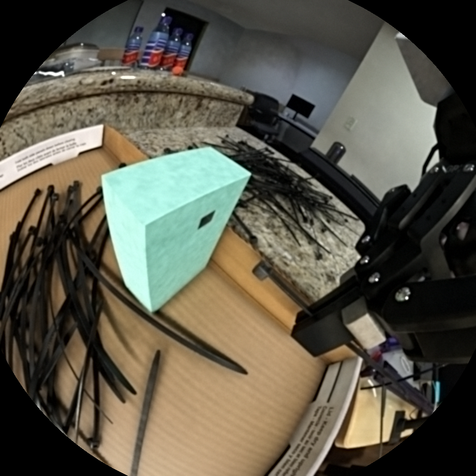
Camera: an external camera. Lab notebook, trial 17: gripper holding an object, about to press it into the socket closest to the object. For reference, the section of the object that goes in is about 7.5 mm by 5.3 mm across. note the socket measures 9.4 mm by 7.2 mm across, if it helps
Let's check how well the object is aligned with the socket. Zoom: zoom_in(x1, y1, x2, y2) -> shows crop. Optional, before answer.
zoom_in(150, 170, 330, 350)
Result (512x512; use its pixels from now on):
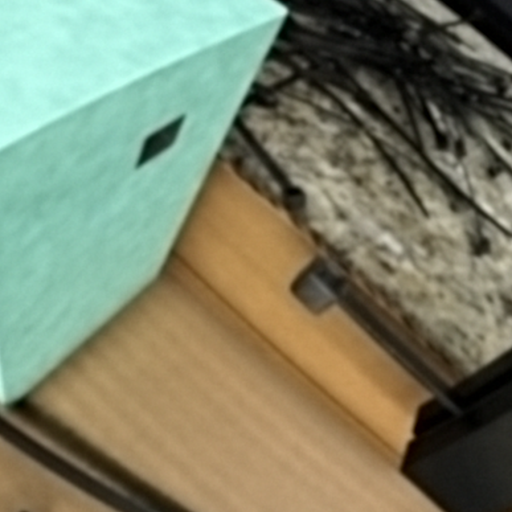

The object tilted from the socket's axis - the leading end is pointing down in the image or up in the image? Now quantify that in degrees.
up, 3°

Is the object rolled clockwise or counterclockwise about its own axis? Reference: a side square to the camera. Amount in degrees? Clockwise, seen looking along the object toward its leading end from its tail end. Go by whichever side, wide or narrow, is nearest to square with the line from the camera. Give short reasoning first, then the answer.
Across its leading end, its midline runs from (293, 278) to (312, 258)
Square to the camera, that would run from (291, 280) to (313, 256)
So it's rolled about 32° counterclockwise
=> counterclockwise, 32°

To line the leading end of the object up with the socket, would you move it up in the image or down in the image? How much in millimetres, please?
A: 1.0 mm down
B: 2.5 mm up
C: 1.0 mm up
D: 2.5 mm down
C

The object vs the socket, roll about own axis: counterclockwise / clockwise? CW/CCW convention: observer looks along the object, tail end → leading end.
clockwise

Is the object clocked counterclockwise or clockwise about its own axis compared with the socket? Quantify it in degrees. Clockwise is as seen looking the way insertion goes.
clockwise, 16°

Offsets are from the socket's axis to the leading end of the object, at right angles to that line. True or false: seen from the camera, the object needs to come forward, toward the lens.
True

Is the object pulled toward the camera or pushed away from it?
pushed

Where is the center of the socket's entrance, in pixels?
(160, 141)

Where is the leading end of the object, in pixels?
(302, 268)

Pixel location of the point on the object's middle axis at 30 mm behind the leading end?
(435, 390)

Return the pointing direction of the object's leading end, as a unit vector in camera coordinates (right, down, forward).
[-0.73, -0.67, 0.11]

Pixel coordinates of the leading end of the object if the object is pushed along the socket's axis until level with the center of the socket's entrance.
(162, 150)

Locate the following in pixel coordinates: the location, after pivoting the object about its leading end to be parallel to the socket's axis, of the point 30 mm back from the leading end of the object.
(444, 385)
